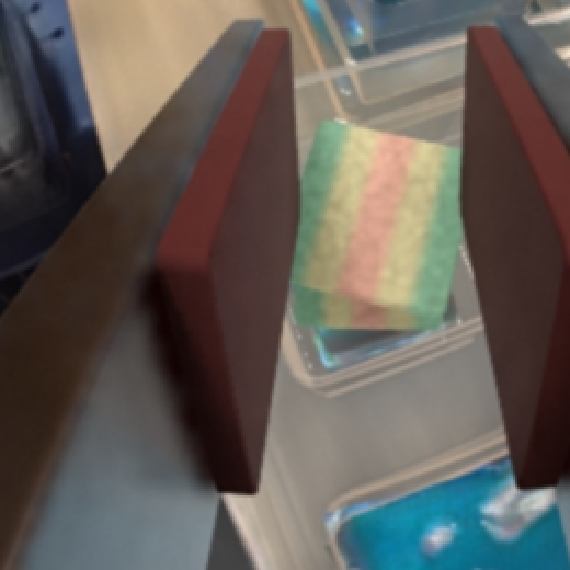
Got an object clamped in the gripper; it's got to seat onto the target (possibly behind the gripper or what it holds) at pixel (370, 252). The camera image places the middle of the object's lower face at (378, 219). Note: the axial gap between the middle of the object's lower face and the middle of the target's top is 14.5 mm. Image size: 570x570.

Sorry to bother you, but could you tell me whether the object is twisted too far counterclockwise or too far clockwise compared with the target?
Clockwise
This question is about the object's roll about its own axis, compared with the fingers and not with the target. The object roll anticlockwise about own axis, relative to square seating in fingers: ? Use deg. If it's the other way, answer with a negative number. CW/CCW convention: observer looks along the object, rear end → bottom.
-15
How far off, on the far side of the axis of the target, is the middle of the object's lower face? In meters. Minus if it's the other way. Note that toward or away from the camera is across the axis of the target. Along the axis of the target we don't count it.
-0.0002
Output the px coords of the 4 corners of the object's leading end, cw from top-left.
(321, 126), (476, 160), (442, 320), (272, 279)
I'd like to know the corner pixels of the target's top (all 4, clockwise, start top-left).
(301, 180), (440, 186), (444, 327), (292, 323)
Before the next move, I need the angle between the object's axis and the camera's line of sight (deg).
21 degrees
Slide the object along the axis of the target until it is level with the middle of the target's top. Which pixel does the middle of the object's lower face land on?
(370, 254)
